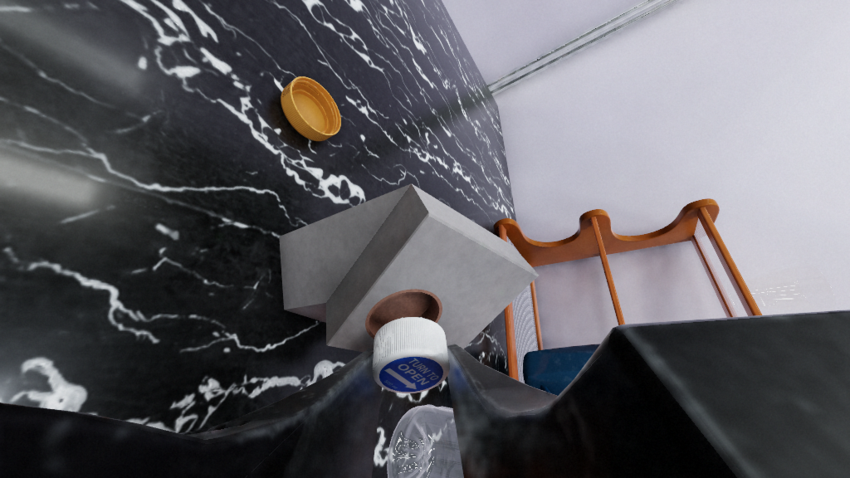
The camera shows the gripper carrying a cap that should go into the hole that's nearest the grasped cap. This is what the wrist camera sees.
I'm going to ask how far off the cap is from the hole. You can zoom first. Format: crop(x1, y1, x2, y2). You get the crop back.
crop(350, 290, 480, 420)
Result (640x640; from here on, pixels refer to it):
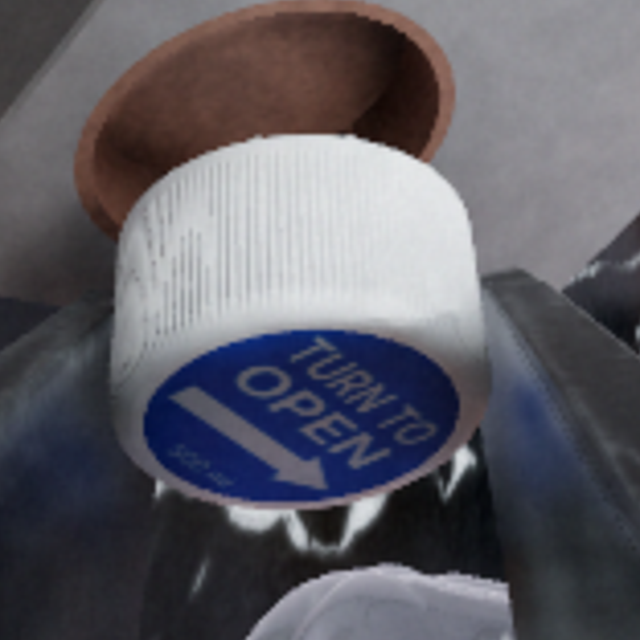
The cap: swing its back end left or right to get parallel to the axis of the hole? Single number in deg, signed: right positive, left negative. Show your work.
Leading end at (295,247)
10 mm back along its center line: (299,353)
If it were straight, that would be at (325,349)
The difference has a component of 25.3 px left
At about 12.52 px/mm, that's 25.3 / 12.52 = 2.0 mm
Its back end leans asin(2.0 / 10) = 12° that way, so its leading end points right
So: 12
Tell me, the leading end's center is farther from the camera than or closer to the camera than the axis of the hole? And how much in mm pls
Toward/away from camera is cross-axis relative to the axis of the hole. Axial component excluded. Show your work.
Leading end at (295,247), hole at (271,140)
Gap along the axis ≈ 6.9 mm
Pushed straight in, it lands at (277,183)
Its miss has a component of 43.2 px farther from the camera
Scale that way ≈ 7.01 px/mm
Offset = 43.2 / 7.01 = 6.2 mm
So: 6.2 mm farther
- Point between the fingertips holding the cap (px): (293,249)
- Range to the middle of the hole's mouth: 12.8 cm
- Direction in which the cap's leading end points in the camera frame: [-0.08, -0.57, 0.82]
